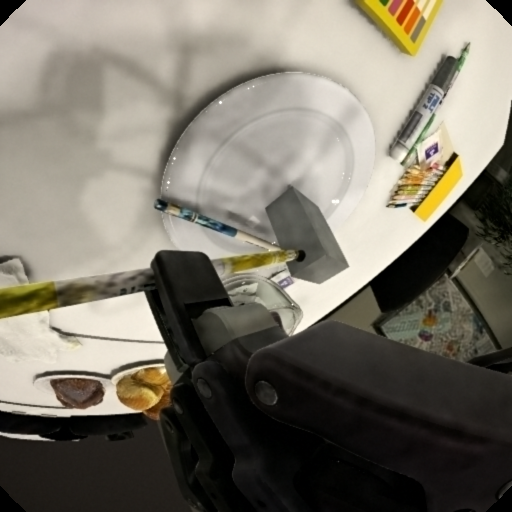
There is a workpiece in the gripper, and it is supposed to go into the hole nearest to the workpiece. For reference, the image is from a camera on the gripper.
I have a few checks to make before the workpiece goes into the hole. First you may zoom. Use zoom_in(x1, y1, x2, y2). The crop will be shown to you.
zoom_in(240, 180, 340, 280)
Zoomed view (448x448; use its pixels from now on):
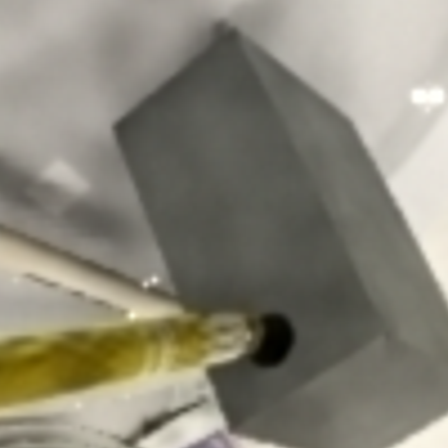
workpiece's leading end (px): x=244, y=330
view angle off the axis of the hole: 34°
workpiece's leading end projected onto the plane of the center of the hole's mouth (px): x=270, y=341
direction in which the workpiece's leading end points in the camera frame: [0.57, -0.08, 0.82]
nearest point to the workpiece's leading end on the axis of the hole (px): x=243, y=329
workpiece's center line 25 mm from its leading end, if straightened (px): x=141, y=287
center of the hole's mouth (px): x=269, y=340
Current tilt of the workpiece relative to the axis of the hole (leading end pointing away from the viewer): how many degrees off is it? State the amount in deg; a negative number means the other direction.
+13
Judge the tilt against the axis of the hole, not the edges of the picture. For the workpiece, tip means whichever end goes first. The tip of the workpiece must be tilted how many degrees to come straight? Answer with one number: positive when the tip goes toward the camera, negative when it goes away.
+13°
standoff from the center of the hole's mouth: 7.6 mm
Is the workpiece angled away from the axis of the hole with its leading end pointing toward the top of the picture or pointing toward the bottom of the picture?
up
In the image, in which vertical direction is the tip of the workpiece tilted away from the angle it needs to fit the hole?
Up
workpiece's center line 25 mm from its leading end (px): x=160, y=345
